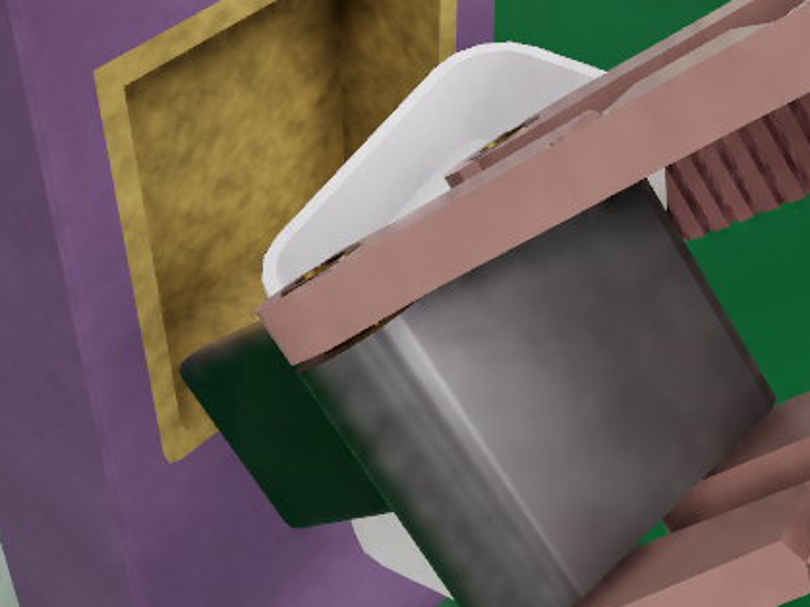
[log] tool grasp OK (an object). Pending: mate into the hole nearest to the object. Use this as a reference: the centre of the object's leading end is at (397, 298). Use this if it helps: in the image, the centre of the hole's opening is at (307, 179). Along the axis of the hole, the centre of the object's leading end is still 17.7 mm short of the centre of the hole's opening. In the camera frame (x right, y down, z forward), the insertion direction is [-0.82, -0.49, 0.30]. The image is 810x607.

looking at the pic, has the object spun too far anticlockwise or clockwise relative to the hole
anticlockwise

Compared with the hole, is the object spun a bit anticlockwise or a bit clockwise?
anticlockwise

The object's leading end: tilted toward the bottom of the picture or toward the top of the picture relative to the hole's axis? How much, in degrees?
7 degrees down

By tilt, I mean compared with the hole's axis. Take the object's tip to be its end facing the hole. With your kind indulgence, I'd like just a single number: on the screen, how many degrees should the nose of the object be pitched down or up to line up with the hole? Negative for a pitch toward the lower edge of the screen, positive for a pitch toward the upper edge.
+7°

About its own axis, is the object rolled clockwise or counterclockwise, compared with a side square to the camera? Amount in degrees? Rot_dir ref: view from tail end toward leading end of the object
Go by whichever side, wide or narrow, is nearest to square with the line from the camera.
34 degrees clockwise

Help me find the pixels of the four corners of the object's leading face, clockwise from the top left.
(455, 45), (508, 324), (345, 526), (250, 263)

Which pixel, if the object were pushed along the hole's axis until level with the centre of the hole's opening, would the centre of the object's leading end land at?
(282, 230)
